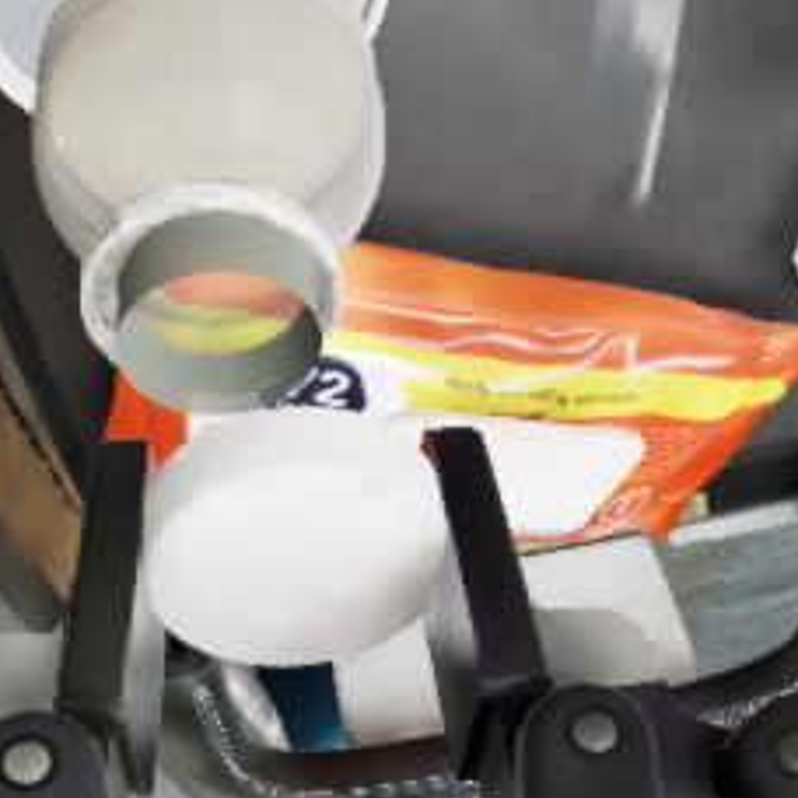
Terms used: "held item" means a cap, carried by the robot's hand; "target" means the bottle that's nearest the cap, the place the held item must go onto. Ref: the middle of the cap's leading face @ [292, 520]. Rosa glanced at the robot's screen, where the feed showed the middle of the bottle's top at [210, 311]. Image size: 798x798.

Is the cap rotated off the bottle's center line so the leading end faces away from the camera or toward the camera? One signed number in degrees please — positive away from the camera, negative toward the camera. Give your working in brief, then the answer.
If it were straight, the cap would be seen about 58° from end-on
It's seen about 49° from end-on
Its tail end leans 58 - 49 = 9° toward the camera, so its leading end points away from the camera
Final answer: 9
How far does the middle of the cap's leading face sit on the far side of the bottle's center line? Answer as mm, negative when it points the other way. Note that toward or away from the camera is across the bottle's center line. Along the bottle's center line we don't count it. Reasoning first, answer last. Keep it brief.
Leading end at [292, 520], bottle at [210, 311]
Gap along the axis ≈ 28.8 mm
Pushed straight on, it lands at [272, 341]
Its miss has a component of 35.6 px away from the camera
Scale that way ≈ 5.29 px/mm
Offset = 35.6 / 5.29 = 6.7 mm
Final answer: 6.7
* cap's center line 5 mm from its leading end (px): [297, 554]
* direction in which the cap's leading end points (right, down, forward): [-0.06, -0.58, 0.81]
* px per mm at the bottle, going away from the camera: 5.5
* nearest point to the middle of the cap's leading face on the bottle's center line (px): [219, 494]
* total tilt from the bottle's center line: 10 degrees
